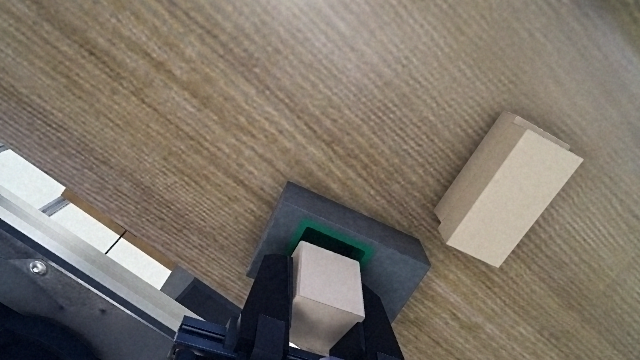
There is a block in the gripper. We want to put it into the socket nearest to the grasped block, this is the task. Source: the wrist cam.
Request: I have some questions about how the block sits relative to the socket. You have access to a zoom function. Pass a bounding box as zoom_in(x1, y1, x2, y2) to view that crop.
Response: zoom_in(240, 180, 420, 360)
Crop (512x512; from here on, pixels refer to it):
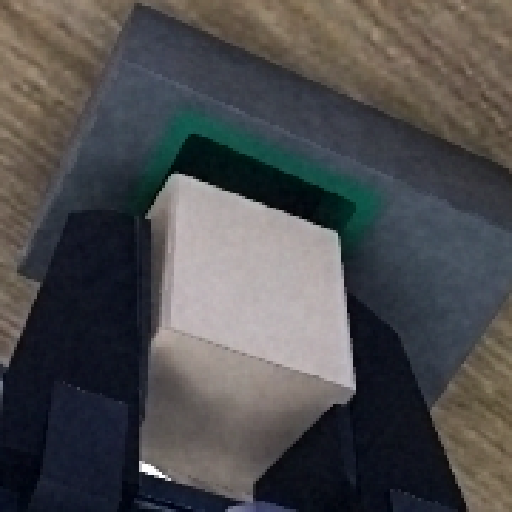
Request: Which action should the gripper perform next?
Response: Tilt the block's rear end 13 degrees closer to the camera, pivoting on its leading end. Shift the block 2.7 mm right. Then push it straight in.
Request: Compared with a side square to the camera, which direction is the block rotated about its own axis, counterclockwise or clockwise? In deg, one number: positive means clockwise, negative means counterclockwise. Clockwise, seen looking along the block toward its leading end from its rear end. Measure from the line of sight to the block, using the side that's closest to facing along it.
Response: 26
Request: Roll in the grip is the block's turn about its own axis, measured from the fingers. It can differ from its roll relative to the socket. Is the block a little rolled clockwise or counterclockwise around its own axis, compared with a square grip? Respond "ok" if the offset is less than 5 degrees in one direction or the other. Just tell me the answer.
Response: ok
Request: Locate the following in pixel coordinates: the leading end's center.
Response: [218, 259]
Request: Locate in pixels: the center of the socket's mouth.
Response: [235, 238]
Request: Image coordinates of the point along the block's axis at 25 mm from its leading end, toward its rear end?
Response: [216, 389]
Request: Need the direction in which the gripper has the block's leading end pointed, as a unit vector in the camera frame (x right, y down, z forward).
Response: [0.01, -0.55, 0.83]
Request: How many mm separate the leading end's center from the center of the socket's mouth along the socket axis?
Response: 6.0 mm
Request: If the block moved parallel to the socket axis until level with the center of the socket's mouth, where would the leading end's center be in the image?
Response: [219, 238]
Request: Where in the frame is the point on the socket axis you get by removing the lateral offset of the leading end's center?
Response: [234, 259]
